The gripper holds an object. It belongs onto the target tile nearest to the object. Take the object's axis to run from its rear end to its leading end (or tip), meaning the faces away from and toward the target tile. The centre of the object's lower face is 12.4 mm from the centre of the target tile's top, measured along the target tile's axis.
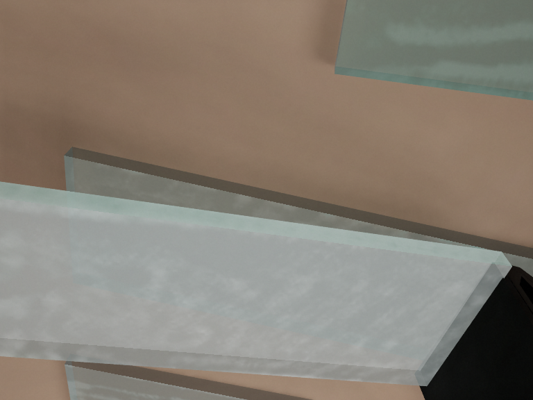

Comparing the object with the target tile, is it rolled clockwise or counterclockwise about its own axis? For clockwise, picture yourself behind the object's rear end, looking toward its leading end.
Clockwise
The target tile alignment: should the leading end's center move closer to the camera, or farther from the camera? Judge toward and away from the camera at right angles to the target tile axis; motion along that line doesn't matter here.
Farther
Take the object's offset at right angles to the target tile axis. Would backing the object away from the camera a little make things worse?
No
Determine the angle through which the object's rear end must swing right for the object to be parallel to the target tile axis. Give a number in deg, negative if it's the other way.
-13
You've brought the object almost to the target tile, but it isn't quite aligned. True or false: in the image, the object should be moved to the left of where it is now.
False
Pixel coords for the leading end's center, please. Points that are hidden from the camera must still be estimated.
(208,289)
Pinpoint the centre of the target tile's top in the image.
(321,281)
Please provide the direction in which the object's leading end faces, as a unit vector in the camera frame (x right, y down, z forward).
[-0.10, -0.58, 0.81]
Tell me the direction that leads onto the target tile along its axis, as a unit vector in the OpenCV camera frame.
[0.13, -0.57, 0.81]
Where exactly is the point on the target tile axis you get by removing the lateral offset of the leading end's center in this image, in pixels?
(317,341)
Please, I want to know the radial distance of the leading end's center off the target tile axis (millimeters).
17.7
